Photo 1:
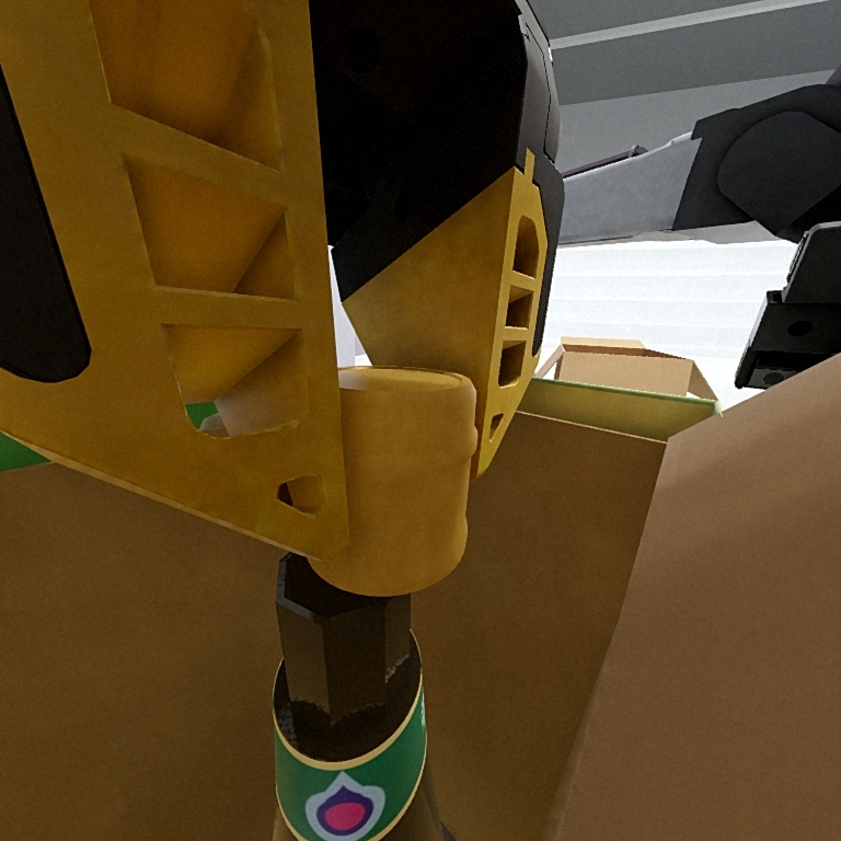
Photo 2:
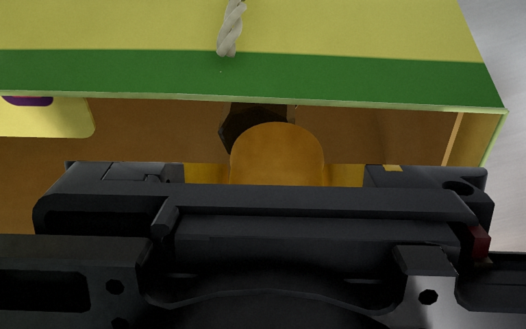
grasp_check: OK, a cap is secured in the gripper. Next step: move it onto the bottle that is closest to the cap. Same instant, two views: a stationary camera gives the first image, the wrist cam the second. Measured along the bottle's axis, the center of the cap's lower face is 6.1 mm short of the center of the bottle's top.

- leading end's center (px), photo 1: [387, 531]
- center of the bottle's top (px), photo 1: [344, 562]
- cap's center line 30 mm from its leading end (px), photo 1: [389, 396]
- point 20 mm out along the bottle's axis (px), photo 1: [340, 479]
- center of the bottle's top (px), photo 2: [256, 136]
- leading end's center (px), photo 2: [276, 158]
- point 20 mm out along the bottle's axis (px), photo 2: [251, 175]
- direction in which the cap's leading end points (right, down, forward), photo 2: [0.04, -0.69, 0.73]
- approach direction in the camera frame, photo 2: [0.07, -0.69, 0.72]
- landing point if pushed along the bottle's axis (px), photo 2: [277, 147]
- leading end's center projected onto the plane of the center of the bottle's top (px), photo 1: [387, 554]

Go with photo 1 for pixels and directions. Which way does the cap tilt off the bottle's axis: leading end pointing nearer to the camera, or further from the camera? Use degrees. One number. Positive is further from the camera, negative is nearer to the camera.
-1

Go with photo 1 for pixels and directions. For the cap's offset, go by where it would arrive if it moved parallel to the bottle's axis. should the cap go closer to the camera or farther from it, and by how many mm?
closer to the camera, 1.1 mm
